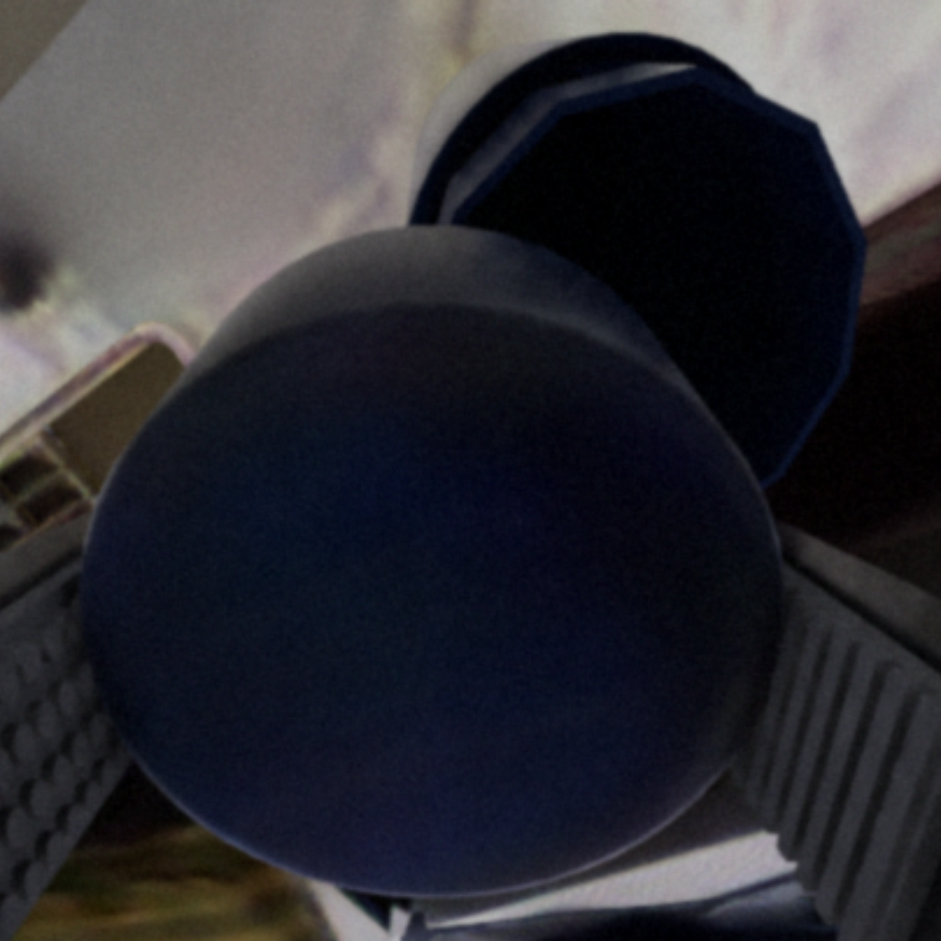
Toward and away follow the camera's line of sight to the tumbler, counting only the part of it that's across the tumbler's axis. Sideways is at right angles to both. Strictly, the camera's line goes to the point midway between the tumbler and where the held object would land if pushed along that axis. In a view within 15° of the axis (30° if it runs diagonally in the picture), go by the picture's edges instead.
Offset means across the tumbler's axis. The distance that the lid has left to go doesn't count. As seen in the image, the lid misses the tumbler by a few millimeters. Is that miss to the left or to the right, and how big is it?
To the left, 31.1 mm

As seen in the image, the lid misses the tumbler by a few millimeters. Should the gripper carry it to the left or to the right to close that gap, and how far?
To the right, 31.1 mm

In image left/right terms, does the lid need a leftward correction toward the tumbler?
No

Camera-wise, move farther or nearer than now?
Nearer

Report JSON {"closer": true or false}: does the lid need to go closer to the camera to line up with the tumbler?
{"closer": true}

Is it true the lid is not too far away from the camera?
No
